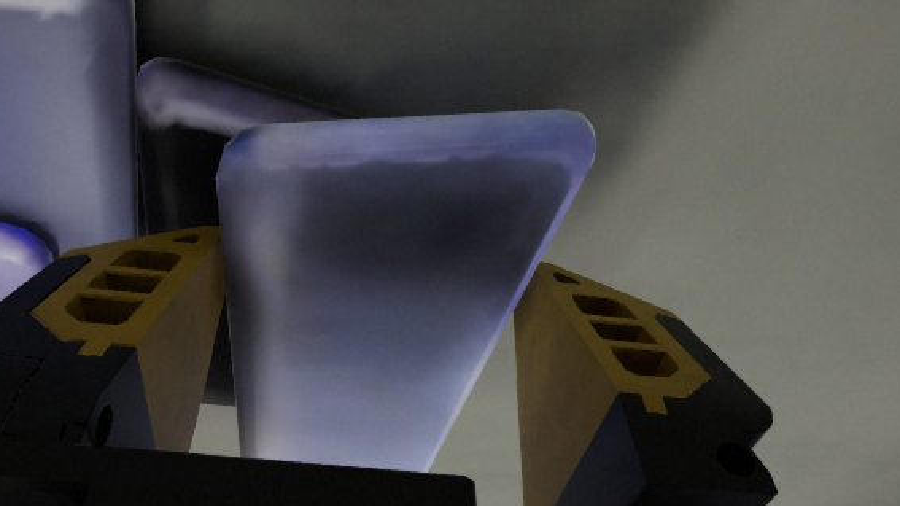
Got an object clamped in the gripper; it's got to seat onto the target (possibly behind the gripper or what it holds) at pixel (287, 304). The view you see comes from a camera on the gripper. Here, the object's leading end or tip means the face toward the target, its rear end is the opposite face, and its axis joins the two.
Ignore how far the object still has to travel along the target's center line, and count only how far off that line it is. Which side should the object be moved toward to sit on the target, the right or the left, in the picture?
left
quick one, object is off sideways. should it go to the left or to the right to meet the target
to the left
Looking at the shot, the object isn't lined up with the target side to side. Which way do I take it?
Left
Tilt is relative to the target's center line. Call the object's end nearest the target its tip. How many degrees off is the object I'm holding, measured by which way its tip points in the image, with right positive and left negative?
10°
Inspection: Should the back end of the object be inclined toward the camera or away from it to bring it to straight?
The back end should be inclined 3° away from the camera.
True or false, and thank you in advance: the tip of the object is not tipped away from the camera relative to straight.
False
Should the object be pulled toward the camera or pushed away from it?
pushed
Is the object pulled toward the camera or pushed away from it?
pulled
